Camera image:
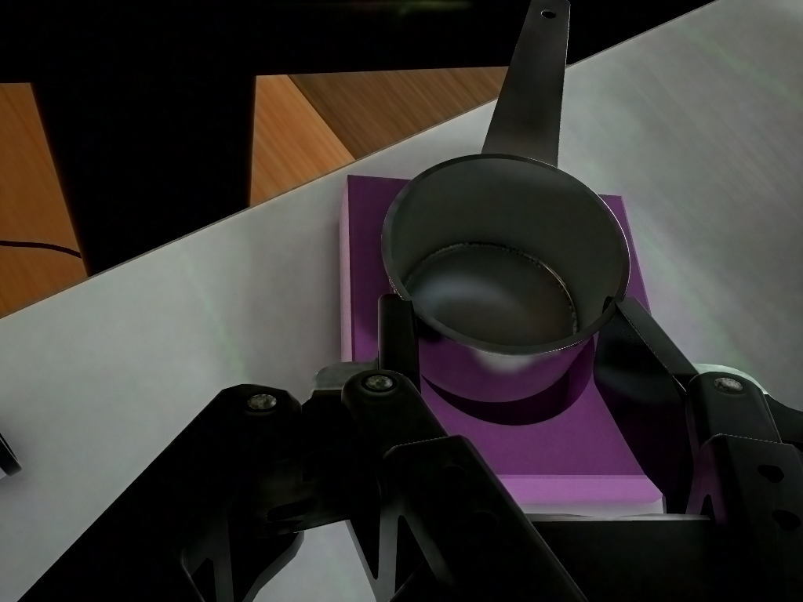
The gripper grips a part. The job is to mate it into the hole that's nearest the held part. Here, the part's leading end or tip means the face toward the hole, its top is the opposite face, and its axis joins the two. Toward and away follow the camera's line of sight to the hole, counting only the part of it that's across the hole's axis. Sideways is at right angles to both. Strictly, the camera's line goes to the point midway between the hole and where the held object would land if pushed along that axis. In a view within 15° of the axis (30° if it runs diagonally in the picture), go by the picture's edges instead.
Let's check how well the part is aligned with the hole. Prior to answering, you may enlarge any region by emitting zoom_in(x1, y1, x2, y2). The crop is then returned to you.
zoom_in(270, 120, 740, 590)
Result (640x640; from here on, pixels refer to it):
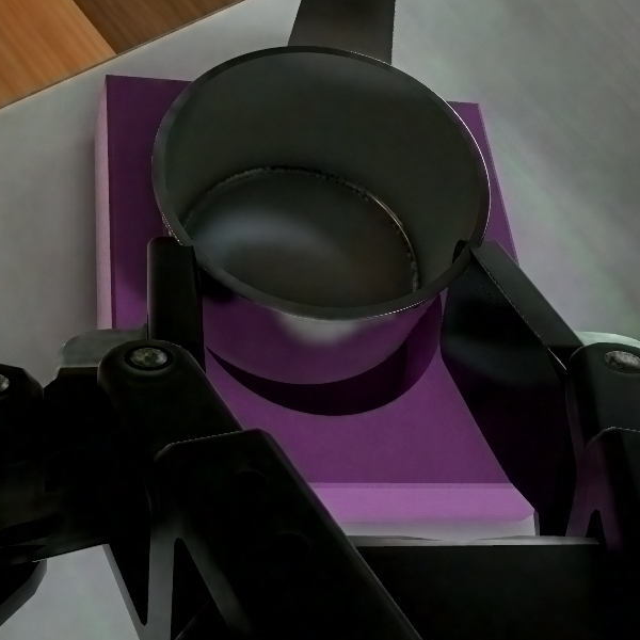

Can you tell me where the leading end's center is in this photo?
(293, 270)

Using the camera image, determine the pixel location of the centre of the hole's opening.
(314, 288)

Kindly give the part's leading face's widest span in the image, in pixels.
259 px

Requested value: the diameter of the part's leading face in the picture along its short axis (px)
216 px

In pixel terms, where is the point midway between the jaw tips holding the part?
(315, 286)

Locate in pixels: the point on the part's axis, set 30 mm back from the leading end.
(321, 172)

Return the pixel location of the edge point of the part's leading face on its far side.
(347, 182)

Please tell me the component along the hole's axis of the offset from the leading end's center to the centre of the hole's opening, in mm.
8.1 mm

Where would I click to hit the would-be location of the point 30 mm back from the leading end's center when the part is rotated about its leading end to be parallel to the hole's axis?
(345, 181)

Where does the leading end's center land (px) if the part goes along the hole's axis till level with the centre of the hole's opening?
(282, 290)

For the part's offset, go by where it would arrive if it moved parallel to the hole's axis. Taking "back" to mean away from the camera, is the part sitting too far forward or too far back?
too far forward

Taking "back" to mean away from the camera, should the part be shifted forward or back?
back

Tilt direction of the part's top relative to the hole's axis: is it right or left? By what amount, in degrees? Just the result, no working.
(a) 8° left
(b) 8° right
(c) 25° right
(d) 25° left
a
